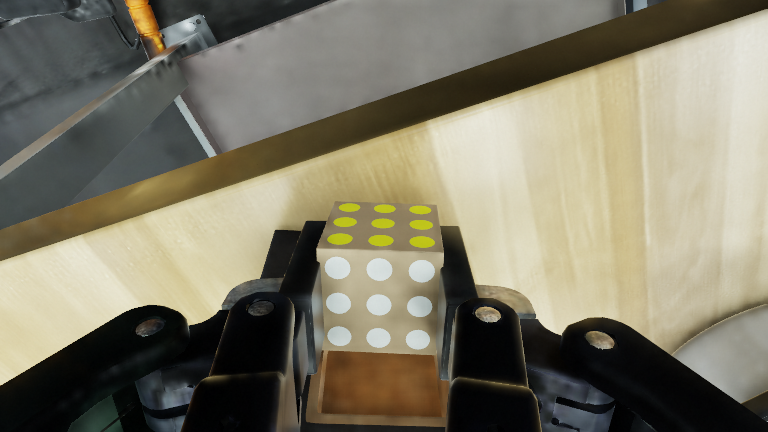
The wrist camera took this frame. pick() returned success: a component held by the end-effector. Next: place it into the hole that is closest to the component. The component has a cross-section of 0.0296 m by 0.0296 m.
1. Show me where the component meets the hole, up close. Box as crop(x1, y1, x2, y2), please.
crop(160, 72, 520, 432)
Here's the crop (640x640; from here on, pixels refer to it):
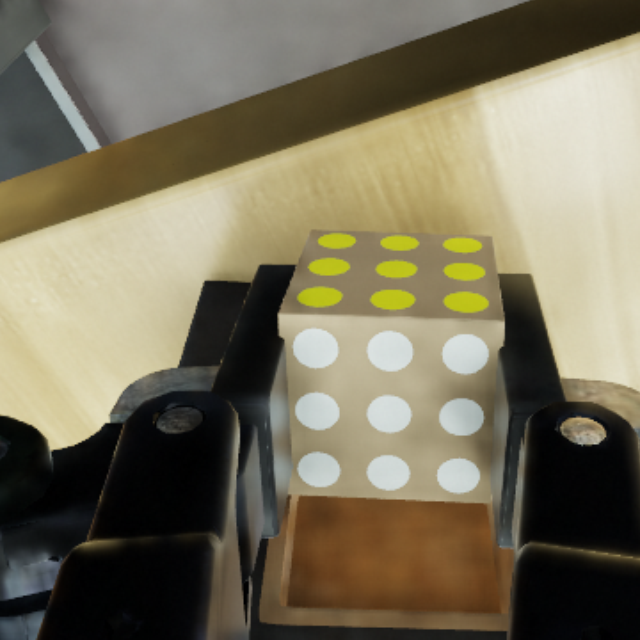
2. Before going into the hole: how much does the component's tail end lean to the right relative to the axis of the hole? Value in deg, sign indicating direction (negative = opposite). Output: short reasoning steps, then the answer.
Leading end at [393, 439]
20 mm back along its center line: [395, 327]
If it were straight, that would be at [403, 341]
The difference has a component of 9.7 px to the left
At about 6.81 px/mm, that's 9.7 / 6.81 = 1.4 mm
Its tail end leans asin(1.4 / 20) = 4° that way, so its leading end points to the right
=> -4
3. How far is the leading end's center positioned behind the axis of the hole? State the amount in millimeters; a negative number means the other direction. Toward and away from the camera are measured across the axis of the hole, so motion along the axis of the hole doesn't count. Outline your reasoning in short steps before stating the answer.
Leading end at [393, 439], hole at [402, 508]
Gap along the axis ≈ 6.2 mm
Pushed straight in, it lands at [390, 466]
Its miss has a component of 41.0 px away from the viewer
Scale that way ≈ 4.96 px/mm
Offset = 41.0 / 4.96 = 8.3 mm
=> 8.3
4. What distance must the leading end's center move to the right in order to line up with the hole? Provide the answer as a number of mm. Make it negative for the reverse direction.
2.5
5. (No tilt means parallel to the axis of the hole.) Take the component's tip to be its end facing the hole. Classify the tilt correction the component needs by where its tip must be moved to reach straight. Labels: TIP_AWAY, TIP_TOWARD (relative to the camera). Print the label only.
TIP_AWAY
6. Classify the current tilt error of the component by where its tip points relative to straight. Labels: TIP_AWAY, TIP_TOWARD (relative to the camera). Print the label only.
TIP_TOWARD
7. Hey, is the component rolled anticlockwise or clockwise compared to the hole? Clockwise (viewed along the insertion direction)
Clockwise
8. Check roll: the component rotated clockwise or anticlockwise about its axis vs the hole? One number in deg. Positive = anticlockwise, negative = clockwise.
-4
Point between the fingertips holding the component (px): [395, 321]
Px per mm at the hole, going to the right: 6.5
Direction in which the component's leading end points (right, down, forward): [-0.02, 0.92, 0.40]
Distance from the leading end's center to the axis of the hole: 8.7 mm
